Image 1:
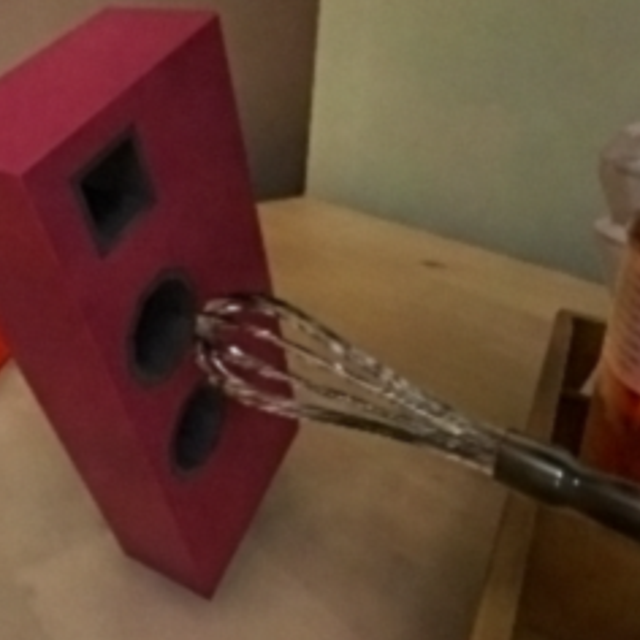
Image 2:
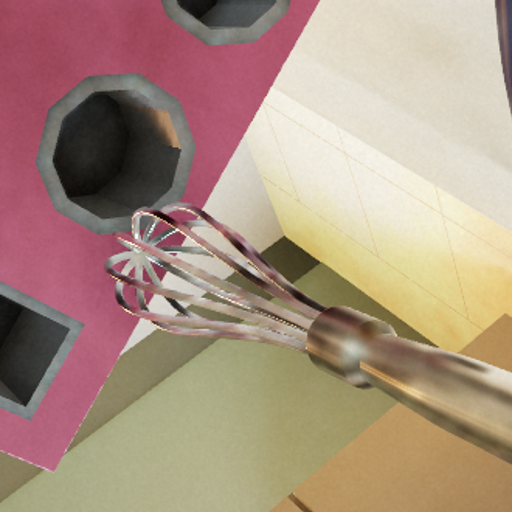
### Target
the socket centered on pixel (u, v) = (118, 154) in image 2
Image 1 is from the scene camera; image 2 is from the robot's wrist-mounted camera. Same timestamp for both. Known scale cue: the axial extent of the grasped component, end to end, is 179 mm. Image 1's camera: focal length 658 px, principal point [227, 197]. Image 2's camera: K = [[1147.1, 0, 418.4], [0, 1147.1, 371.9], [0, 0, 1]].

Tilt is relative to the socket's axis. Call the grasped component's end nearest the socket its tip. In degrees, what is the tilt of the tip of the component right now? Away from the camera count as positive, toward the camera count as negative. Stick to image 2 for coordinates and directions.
-5.1°
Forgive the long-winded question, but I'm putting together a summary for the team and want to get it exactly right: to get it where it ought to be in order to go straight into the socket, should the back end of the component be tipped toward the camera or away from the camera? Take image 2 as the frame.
Toward
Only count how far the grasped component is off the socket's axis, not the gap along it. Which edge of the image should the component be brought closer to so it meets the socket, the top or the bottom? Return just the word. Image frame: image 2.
top
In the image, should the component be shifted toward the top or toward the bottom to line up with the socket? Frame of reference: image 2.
Toward the top
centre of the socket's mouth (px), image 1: [164, 327]
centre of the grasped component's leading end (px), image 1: [200, 324]
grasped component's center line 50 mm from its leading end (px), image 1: [465, 437]
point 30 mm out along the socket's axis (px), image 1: [288, 368]
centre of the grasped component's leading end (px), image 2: [140, 251]
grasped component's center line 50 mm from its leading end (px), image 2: [309, 327]
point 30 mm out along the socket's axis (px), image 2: [186, 175]
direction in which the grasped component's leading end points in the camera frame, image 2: [-0.61, -0.27, 0.75]
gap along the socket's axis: 15.7 mm
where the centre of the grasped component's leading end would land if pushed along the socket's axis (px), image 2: [108, 235]
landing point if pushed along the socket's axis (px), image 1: [135, 303]
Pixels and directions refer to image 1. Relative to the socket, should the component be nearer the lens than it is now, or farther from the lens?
Farther
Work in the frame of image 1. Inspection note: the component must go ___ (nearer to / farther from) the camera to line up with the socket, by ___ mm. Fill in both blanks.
Farther from, 13.4 mm
